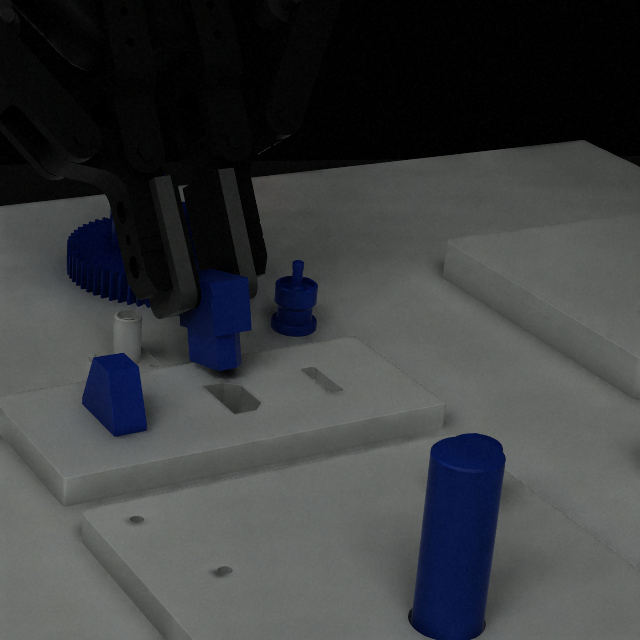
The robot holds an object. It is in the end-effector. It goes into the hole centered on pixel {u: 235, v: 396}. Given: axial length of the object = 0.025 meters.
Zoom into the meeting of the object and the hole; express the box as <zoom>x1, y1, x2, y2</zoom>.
<zoom>140, 250, 350, 460</zoom>
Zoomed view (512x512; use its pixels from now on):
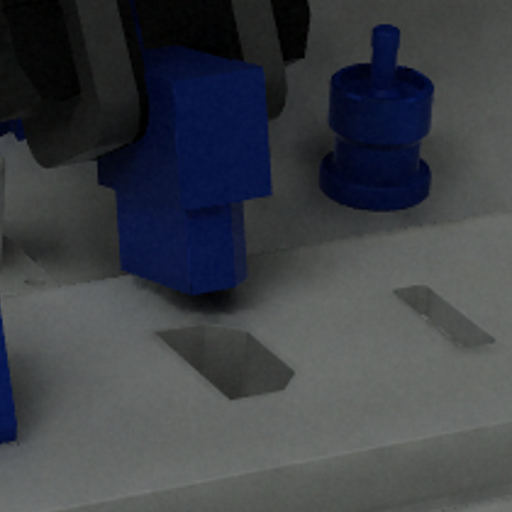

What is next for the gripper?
Tilt the object's top 7.2° to the right and 11.7° nearer to the camera, pivoting on its lower end. Shift the object 5.3 mm to the right and 15.8 mm nearer to the camera. Then slide it straight in.

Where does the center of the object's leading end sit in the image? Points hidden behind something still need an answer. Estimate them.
[190, 275]

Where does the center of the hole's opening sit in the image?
[231, 357]

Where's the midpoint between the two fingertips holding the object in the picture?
[148, 78]

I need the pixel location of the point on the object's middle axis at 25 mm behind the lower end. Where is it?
[175, 65]

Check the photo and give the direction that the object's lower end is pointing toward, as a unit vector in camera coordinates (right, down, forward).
[0.06, 0.98, 0.20]

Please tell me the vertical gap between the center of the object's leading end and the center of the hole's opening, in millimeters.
2.6 mm

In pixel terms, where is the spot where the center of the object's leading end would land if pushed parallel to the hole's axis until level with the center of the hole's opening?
[189, 296]
